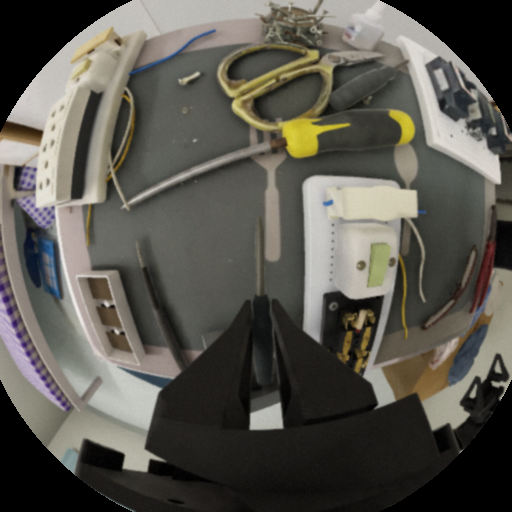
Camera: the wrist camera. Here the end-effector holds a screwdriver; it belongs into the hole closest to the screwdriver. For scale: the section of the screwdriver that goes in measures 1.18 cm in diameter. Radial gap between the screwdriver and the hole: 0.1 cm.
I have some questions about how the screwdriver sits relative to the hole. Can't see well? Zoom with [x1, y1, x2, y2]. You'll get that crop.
[210, 320, 310, 420]
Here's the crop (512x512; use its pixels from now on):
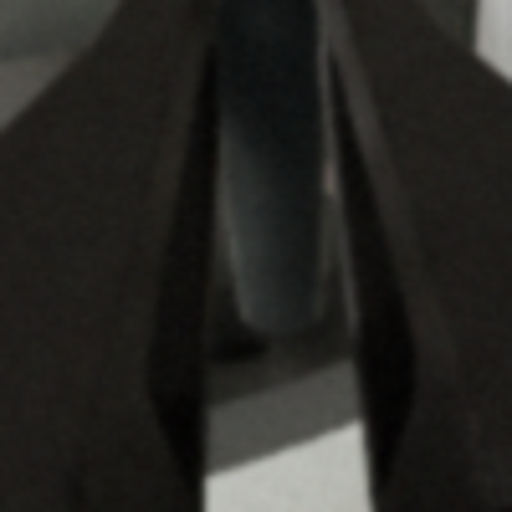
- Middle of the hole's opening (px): (229, 324)
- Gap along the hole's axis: 1 mm
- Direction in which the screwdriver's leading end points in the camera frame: [0.05, 0.99, 0.10]

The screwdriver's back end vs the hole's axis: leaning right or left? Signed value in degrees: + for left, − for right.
0
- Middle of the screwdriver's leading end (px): (281, 318)
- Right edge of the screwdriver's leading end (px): (318, 316)

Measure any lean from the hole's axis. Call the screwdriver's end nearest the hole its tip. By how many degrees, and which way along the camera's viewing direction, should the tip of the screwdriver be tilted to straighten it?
9° away from the camera
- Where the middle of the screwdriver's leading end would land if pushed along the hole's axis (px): (281, 322)
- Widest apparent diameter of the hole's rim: 105 px
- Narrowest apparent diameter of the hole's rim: 76 px
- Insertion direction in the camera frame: [0.05, 0.97, 0.25]
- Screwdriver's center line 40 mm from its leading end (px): (272, 67)
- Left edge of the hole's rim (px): (176, 326)
